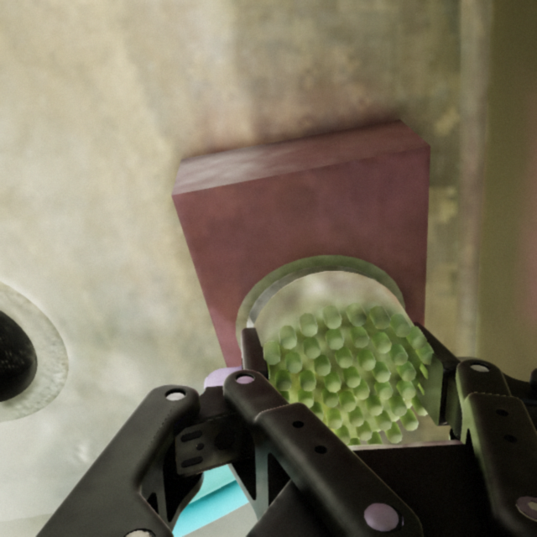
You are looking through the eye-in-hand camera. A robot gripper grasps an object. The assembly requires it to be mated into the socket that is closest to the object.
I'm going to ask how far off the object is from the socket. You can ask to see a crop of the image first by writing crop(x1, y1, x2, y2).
crop(160, 150, 480, 470)
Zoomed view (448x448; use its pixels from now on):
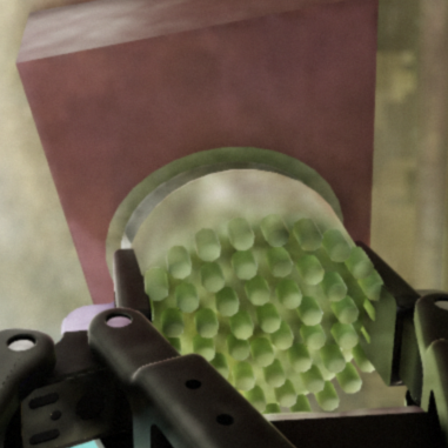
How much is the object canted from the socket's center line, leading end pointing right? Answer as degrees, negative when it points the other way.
-2
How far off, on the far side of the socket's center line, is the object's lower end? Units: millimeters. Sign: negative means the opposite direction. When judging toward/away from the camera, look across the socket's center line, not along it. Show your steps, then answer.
Leading end at (233, 258), socket at (224, 248)
Gap along the axis ≈ 10.2 mm
Pushed straight in, it lands at (227, 234)
Its miss has a component of 12.1 px toward the camera
Scale that way ≈ 2.5 px/mm
Offset = 12.1 / 2.5 = 4.8 mm
So: -4.8
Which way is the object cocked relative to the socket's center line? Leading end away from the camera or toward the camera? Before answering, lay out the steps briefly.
Leading end at (233, 258)
30 mm back along its center line: (256, 330)
If it were straight, that would be at (255, 341)
The difference has a component of 9.7 px toward the camera
At about 2.73 px/mm, that's 9.7 / 2.73 = 3.6 mm
Its tail end leans asin(3.6 / 30) = 7° that way, so its leading end points away from the camera
So: away
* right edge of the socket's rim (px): (327, 223)
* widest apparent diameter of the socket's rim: 209 px
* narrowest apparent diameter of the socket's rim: 156 px
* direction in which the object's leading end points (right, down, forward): [-0.07, -0.45, 0.89]
